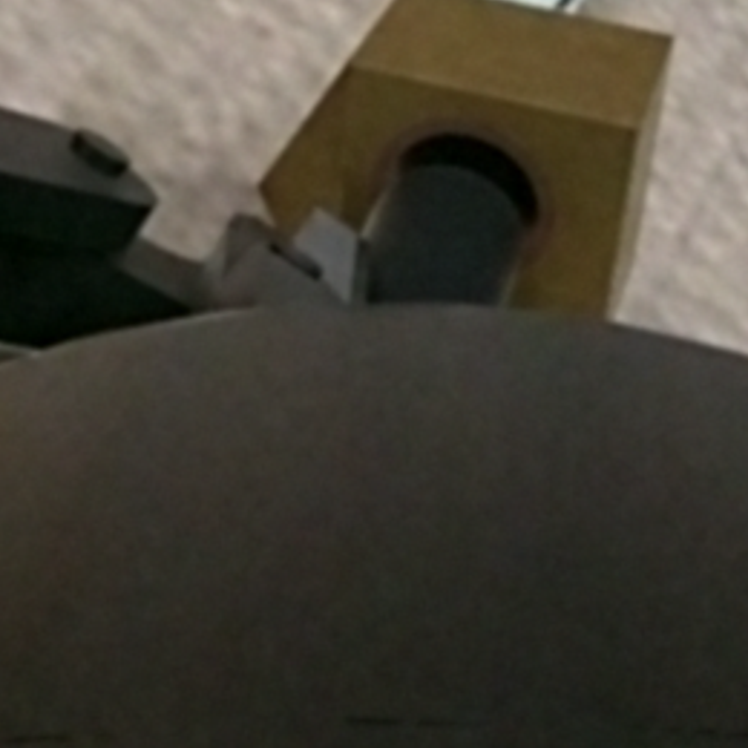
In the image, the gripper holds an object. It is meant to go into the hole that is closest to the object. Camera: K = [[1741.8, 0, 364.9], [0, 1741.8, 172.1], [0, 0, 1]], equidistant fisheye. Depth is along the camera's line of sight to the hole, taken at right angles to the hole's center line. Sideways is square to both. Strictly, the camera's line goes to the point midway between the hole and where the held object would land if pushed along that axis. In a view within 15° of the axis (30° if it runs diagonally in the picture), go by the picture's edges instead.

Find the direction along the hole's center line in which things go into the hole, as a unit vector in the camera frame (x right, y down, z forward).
[0.31, -0.50, 0.81]
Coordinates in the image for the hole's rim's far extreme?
(433, 258)
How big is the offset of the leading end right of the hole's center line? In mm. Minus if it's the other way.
0.1
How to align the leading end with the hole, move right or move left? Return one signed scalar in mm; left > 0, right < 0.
0.1
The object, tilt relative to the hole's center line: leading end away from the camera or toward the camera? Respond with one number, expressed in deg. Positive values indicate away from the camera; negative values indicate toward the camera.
2
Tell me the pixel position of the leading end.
(450, 227)
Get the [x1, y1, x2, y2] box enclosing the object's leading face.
[376, 161, 525, 290]
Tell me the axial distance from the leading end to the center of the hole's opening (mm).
5.0
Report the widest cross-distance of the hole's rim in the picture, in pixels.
157
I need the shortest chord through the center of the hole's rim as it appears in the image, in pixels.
127
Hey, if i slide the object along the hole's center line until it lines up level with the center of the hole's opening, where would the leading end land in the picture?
(462, 204)
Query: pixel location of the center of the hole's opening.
(462, 202)
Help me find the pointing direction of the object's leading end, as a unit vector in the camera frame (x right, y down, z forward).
[0.26, -0.50, 0.83]
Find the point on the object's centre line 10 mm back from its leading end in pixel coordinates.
(430, 275)
